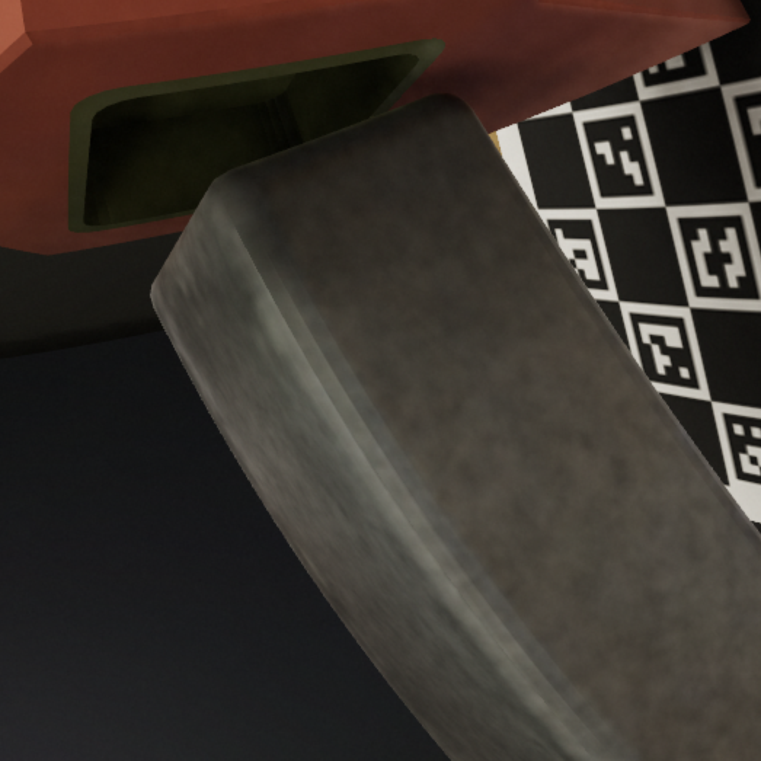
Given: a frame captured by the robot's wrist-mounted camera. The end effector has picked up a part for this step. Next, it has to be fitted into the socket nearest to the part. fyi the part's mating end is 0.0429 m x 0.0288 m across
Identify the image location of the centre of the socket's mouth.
(228, 156)
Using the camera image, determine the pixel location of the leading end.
(281, 195)
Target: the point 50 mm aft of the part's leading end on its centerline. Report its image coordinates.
(527, 587)
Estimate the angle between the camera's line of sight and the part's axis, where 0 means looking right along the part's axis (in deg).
79°
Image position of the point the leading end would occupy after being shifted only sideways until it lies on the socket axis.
(242, 203)
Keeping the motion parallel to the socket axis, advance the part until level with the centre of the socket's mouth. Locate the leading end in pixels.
(266, 150)
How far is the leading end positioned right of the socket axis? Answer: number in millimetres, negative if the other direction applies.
4.2
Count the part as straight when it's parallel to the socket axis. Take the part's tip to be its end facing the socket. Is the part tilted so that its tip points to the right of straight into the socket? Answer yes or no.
no
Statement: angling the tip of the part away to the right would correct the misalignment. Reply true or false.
true
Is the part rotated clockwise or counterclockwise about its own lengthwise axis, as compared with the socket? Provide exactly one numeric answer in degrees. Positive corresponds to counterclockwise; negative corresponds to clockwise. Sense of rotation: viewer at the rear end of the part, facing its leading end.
-3
